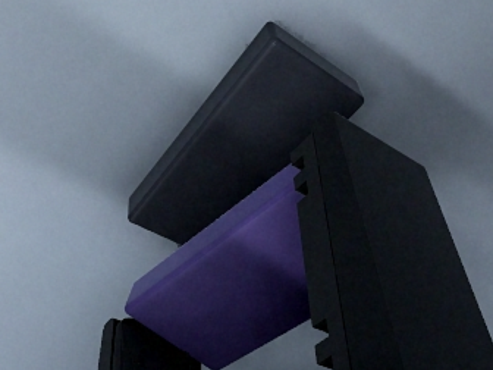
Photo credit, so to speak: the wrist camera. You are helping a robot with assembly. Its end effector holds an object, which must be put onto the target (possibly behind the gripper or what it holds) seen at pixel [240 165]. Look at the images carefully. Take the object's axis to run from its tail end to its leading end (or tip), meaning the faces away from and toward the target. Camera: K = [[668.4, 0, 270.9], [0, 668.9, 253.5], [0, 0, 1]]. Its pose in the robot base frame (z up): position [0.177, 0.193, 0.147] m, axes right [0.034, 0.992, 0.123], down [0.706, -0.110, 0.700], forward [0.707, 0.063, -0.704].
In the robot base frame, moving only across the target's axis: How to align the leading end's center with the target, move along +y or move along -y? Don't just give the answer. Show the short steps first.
Move right ≈ -2.0 mm, along [-0.07, 1.00, 0.00]
Move farther from the camera ≈ -1.0 mm, along [1.00, 0.07, 0.00]
y: -2.0 × 1.0 + -1.0 × 0.07 = -2.1 mm
Final answer: -y
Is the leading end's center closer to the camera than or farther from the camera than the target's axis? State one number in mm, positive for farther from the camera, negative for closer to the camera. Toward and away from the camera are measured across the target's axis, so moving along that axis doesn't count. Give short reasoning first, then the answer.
Leading end at (267, 254), target at (240, 165)
Gap along the axis ≈ 21.0 mm
Pushed straight on, it lands at (253, 168)
Its miss has a component of 4.8 px farther from the camera
Scale that way ≈ 4.68 px/mm
Offset = 4.8 / 4.68 = 1.0 mm
Final answer: 1.0
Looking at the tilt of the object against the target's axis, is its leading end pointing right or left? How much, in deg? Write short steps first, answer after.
Leading end at (267, 254)
10 mm back along its center line: (258, 303)
If it were straight, that would be at (276, 304)
The difference has a component of 17.2 px left
At about 7.21 px/mm, that's 17.2 / 7.21 = 2.4 mm
Its tail end leans asin(2.4 / 10) = 14° that way, so its leading end points right
Final answer: 14 deg right
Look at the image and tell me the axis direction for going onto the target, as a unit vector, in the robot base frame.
[0.00, 0.00, -1.00]
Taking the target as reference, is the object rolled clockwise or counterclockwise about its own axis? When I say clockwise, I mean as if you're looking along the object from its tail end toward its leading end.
Clockwise
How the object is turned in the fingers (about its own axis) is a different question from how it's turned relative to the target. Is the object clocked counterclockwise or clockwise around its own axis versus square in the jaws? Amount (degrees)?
6 deg clockwise
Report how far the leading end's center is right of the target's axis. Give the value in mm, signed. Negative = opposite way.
2.0
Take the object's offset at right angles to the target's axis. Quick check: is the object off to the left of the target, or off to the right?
It's off to the right.
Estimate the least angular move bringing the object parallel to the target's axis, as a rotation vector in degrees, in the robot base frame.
[-14, 2, 0]
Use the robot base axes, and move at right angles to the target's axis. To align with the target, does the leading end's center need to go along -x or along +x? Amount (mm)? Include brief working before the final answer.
Move right ≈ -2.0 mm, along [-0.07, 1.00, 0.00]
Move farther from the camera ≈ -1.0 mm, along [1.00, 0.07, 0.00]
x: -2.0 × -0.07 + -1.0 × 1.0 = -0.9 mm
Final answer: 0.9 mm -x
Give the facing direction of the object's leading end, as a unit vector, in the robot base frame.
[0.04, 0.24, -0.97]
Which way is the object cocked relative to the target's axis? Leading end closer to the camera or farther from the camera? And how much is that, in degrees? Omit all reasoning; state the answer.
3 deg farther
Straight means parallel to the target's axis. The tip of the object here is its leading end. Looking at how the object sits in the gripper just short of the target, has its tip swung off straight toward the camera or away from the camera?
Its tip has swung 3° away from the camera.
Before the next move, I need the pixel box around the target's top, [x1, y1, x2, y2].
[123, 35, 369, 263]
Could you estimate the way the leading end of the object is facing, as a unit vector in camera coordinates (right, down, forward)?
[0.12, -0.68, 0.72]
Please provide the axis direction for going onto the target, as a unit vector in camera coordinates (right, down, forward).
[-0.12, -0.70, 0.70]
